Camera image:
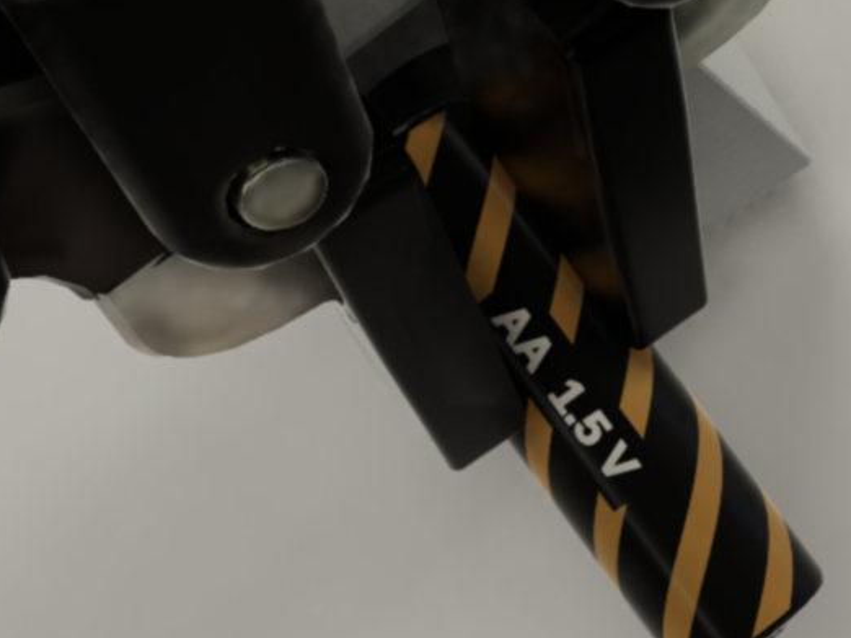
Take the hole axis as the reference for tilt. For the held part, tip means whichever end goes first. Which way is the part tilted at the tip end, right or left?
Left
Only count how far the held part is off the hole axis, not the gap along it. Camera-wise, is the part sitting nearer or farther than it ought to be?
nearer
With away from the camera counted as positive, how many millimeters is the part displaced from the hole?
-0.9 mm
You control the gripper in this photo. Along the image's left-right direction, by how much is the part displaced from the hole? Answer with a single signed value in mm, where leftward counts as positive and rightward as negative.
+4.7 mm
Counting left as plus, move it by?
-4.7 mm
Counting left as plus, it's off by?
4.7 mm
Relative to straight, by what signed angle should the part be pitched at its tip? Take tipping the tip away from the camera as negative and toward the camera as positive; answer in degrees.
-11°
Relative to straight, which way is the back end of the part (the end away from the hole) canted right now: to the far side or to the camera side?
Far side
